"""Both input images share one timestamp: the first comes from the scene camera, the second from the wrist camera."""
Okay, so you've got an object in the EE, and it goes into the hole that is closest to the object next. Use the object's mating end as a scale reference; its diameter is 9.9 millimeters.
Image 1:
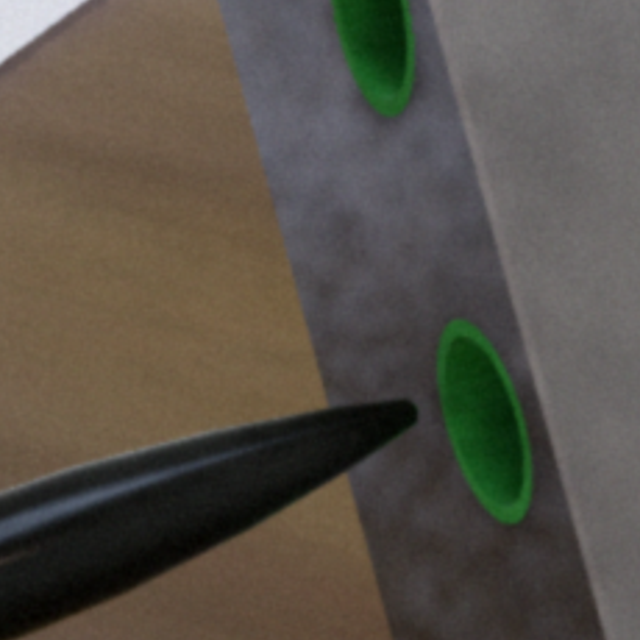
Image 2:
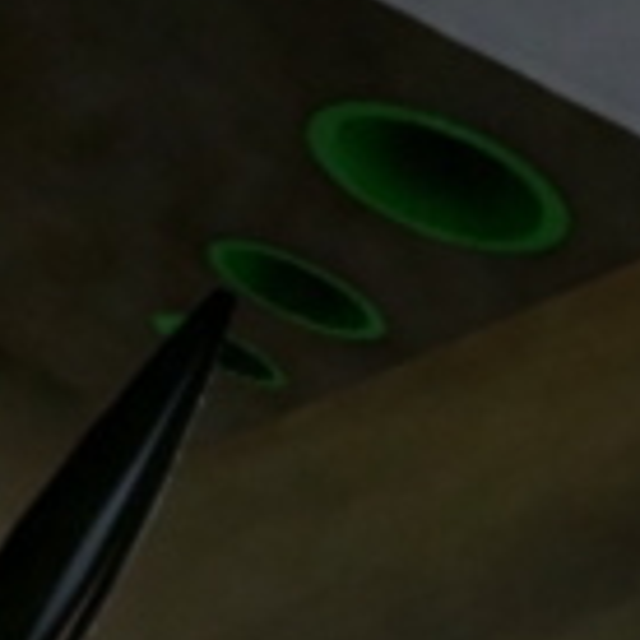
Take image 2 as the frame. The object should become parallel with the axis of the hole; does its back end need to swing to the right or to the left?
Right
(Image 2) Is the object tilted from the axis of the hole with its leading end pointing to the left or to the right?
Right
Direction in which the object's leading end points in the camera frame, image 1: [0.90, -0.33, 0.28]
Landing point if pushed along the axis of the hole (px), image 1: (452, 398)
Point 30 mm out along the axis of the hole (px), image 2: (112, 622)
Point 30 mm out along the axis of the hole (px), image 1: (79, 539)
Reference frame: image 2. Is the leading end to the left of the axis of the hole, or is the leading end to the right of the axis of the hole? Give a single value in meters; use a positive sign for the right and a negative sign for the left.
-0.0045
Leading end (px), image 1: (418, 408)
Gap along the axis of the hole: 0.0028 m
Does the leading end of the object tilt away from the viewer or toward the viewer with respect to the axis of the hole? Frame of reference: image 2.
Toward
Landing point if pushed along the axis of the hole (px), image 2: (247, 256)
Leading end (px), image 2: (230, 287)
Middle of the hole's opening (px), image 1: (482, 421)
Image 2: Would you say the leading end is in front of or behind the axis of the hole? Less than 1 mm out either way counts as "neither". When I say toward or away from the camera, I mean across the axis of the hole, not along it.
In front
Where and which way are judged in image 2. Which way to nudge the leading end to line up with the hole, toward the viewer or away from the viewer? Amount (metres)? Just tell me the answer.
0.0025 m away
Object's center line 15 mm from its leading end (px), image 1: (229, 480)
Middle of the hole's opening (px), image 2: (294, 291)
